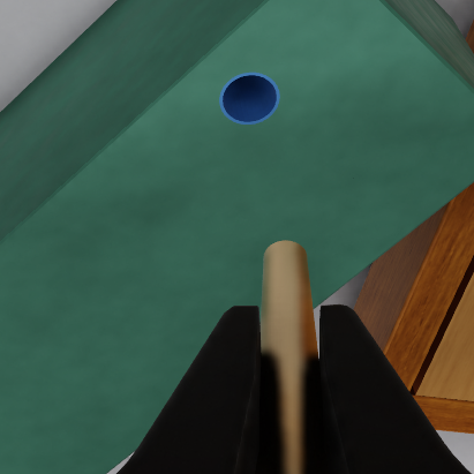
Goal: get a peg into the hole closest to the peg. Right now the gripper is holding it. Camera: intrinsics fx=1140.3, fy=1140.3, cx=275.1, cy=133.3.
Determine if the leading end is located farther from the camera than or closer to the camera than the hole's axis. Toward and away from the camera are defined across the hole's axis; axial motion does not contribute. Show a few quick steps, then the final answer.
Leading end at (285, 258), hole at (249, 98)
Gap along the axis ≈ 32.2 mm
Pushed straight in, it lands at (250, 112)
Its miss has a component of 13.7 px farther from the camera
Scale that way ≈ 6.14 px/mm
Offset = 13.7 / 6.14 = 2.2 mm
Answer: farther

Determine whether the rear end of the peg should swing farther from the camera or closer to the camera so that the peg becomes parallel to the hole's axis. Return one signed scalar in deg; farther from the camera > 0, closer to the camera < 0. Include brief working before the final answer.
If it were straight, the peg would be seen about 40° from end-on
It's seen about 37° from end-on
Its rear end leans 40 - 37 = 3° closer to the camera, so its leading end points farther from the camera
Answer: 3
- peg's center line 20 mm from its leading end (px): (289, 378)
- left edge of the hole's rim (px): (223, 105)
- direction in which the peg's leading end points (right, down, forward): [-0.01, -0.51, 0.86]
